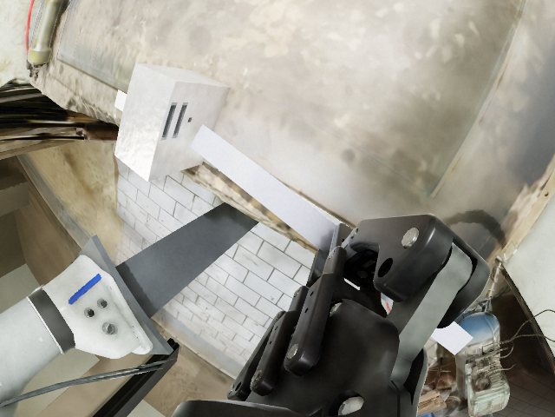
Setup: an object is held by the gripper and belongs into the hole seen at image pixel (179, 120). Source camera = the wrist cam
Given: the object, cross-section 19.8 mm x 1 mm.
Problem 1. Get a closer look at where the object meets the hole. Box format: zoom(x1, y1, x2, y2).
zoom(160, 70, 290, 200)
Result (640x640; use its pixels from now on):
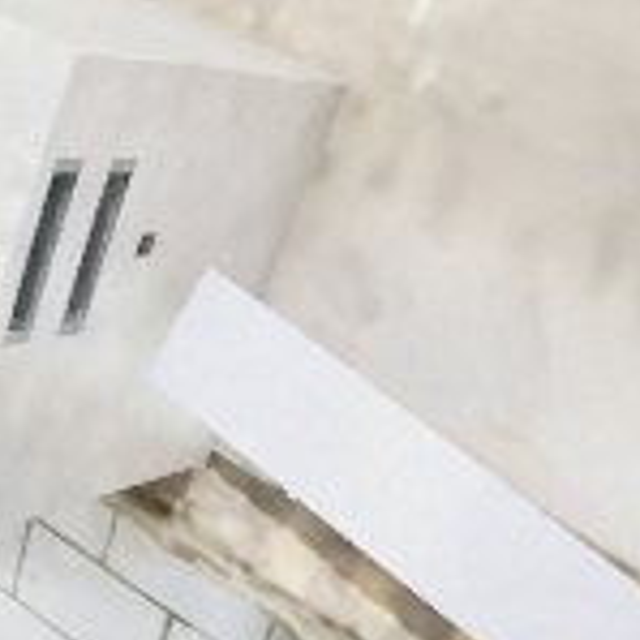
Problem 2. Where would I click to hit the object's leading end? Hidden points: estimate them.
(177, 322)
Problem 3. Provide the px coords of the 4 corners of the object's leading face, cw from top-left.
(207, 267), (211, 268), (149, 376), (145, 376)
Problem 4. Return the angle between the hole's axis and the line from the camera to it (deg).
53
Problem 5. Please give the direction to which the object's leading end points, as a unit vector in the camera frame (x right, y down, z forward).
[-0.78, -0.61, 0.15]
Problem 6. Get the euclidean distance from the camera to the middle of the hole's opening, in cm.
19.2 cm
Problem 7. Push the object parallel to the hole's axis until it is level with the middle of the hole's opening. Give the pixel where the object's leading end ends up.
(140, 300)
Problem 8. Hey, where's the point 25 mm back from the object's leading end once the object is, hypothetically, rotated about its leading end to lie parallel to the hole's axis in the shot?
(302, 396)
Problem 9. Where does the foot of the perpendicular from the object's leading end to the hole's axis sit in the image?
(134, 270)
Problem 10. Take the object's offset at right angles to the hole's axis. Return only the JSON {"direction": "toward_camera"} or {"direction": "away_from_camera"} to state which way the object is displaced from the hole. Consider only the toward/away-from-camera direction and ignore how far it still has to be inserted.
{"direction": "away_from_camera"}
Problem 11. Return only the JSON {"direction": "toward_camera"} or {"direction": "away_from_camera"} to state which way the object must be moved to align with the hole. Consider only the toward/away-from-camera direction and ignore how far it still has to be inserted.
{"direction": "toward_camera"}
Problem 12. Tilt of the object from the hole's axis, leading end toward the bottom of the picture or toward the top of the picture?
Up
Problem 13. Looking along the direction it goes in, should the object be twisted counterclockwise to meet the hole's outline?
Yes.
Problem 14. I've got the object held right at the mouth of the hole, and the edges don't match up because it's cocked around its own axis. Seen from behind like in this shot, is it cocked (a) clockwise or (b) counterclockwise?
a
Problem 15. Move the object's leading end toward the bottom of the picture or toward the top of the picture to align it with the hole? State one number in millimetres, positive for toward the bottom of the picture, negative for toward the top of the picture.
-3.4
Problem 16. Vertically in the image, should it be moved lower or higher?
Higher
